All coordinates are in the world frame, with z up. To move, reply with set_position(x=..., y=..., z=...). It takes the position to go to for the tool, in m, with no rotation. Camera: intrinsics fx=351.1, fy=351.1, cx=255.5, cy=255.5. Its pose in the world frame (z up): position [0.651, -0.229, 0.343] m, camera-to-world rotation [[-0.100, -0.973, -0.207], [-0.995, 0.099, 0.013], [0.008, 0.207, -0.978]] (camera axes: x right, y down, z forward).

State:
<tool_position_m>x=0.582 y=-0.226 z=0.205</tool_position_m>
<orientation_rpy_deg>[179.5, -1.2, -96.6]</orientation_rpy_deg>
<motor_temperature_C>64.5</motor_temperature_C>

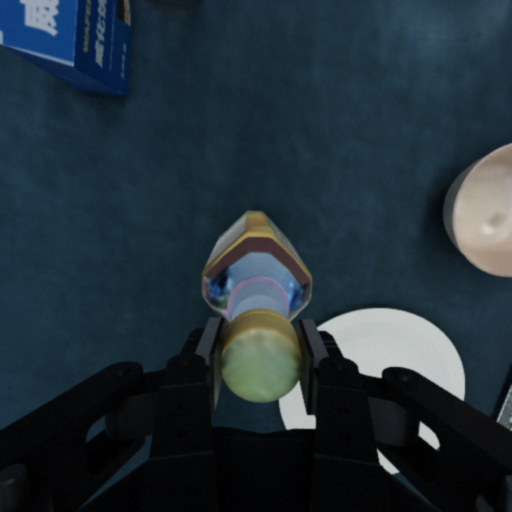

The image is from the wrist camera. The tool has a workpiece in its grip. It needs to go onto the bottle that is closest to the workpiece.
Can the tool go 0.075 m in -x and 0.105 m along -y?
set_position(x=0.507, y=-0.331, z=0.205)
